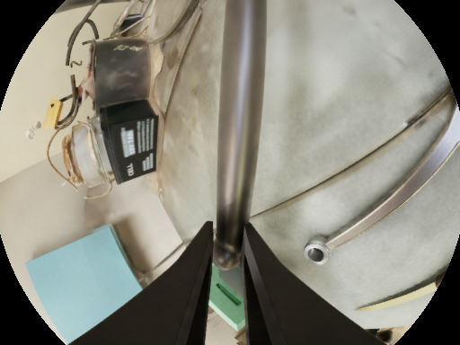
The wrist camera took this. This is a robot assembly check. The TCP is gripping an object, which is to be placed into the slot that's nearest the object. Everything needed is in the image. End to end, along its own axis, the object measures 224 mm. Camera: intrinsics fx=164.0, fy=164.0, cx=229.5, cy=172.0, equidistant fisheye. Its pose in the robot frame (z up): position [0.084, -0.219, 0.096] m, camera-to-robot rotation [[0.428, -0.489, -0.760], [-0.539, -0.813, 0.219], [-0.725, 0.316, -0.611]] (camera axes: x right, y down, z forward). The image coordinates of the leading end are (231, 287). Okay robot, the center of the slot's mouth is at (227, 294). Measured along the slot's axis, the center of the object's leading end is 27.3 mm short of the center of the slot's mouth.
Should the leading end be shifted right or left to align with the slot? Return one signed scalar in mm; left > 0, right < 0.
4.7
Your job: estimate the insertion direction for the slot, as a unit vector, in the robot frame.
[-0.72, -0.69, 0.00]
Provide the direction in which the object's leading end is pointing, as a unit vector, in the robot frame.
[-0.77, -0.64, 0.06]
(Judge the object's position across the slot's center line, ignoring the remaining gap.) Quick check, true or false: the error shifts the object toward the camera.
True
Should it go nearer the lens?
No
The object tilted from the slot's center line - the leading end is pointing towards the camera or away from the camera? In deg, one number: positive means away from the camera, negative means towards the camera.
1.5
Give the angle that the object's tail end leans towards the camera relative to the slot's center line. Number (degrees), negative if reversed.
1.5
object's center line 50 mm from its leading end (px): (234, 252)
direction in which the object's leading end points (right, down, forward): [-0.03, 0.91, 0.41]
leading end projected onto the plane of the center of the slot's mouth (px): (233, 299)
